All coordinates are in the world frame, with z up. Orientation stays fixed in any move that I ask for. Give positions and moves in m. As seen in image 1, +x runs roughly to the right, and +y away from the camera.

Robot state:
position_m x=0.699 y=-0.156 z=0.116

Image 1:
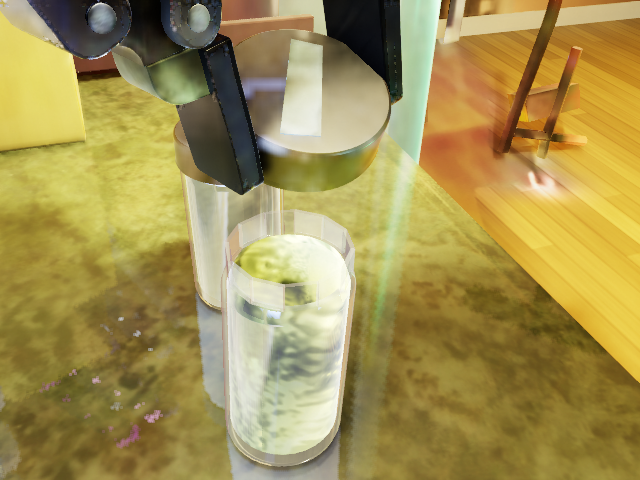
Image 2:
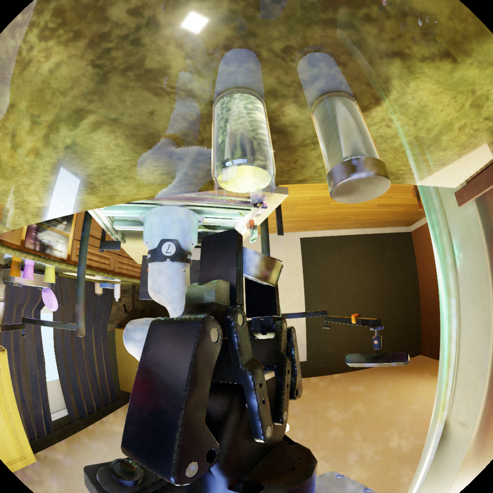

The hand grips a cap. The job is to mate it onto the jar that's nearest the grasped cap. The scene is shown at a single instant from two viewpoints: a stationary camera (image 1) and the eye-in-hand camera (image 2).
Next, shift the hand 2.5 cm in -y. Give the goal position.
x=0.699 y=-0.181 z=0.116
